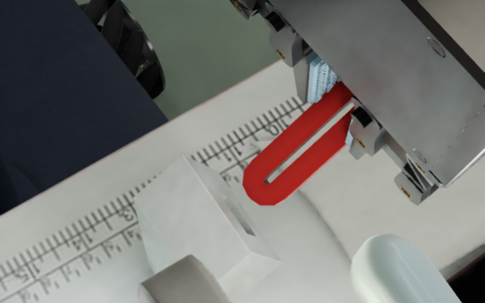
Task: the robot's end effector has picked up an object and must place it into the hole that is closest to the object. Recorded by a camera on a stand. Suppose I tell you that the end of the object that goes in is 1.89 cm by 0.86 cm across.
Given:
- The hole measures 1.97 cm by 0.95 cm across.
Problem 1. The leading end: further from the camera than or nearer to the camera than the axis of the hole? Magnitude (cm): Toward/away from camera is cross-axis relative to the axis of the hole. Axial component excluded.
0.38 cm further
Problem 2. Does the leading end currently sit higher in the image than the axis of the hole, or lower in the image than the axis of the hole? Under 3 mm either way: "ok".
ok
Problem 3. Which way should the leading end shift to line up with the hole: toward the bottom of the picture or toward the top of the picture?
down
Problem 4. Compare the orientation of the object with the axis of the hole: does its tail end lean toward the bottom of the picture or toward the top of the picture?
up
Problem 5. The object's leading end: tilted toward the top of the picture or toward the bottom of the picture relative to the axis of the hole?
down
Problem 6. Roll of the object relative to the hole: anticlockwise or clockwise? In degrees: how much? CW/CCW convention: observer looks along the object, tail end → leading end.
17° anticlockwise
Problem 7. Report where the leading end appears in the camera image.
[251, 196]
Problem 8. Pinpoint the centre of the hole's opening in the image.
[237, 214]
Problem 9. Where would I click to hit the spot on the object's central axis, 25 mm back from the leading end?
[300, 152]
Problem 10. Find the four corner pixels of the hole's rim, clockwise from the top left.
[218, 192], [228, 197], [256, 237], [246, 233]
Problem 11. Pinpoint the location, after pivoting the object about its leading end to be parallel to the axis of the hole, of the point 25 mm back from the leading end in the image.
[301, 153]
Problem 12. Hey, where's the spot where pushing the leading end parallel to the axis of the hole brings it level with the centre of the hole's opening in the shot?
[236, 209]
